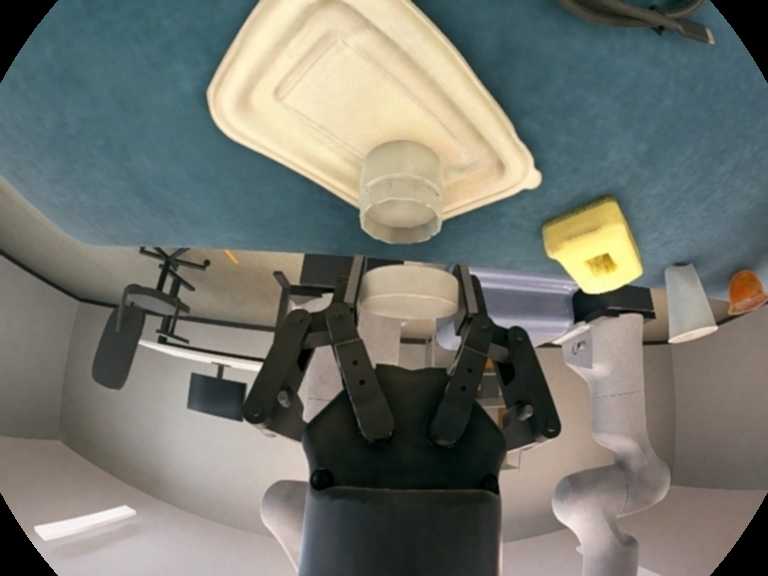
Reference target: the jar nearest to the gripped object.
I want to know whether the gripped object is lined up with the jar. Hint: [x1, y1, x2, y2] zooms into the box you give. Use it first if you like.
[310, 150, 500, 340]
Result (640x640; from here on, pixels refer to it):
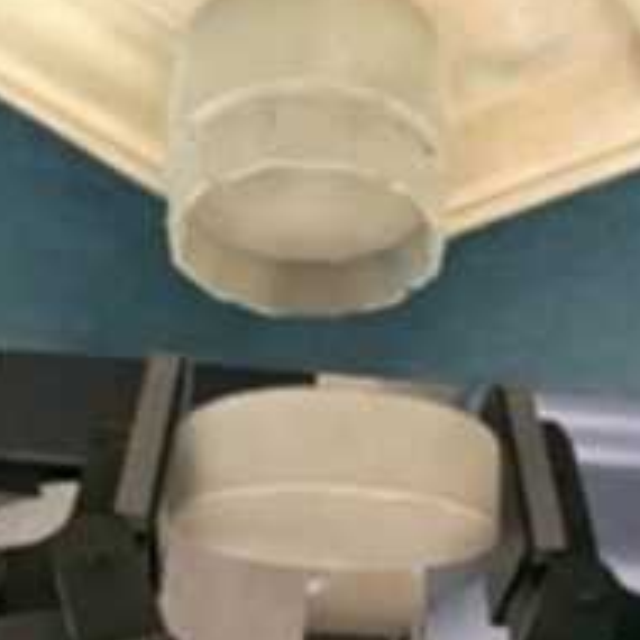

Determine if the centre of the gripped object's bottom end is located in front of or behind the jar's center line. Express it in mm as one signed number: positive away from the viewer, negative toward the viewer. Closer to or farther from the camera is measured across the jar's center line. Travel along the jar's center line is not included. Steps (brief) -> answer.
Leading end at [338, 444], jar at [306, 248]
Gap along the axis ≈ 29.9 mm
Pushed straight on, it lands at [342, 291]
Its miss has a component of 42.3 px away from the viewer
Scale that way ≈ 3.1 px/mm
Offset = 42.3 / 3.1 = 13.6 mm
So: 13.6

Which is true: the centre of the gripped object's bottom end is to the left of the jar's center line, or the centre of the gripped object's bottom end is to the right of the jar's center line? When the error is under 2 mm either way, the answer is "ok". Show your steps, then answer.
Leading end at [338, 444], jar at [306, 248]
Gap along the axis ≈ 29.9 mm
Pushed straight on, it lands at [342, 291]
Its miss has a component of 36.9 px to the right
Scale that way ≈ 5.74 px/mm
Offset = 36.9 / 5.74 = 6.4 mm
So: Right

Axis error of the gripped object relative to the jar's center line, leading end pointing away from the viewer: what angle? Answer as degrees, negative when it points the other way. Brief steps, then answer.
If it were straight, the gripped object would be seen about 67° from end-on
It's seen about 71° from end-on
Its rear end leans 71 - 67 = 4° away from the viewer, so its leading end points toward the viewer
So: -4

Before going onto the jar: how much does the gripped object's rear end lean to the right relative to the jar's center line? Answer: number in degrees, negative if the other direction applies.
-1
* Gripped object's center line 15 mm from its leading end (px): [333, 531]
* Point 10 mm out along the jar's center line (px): [304, 298]
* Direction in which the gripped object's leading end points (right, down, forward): [0.07, -0.95, 0.30]
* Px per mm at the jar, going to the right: 5.9
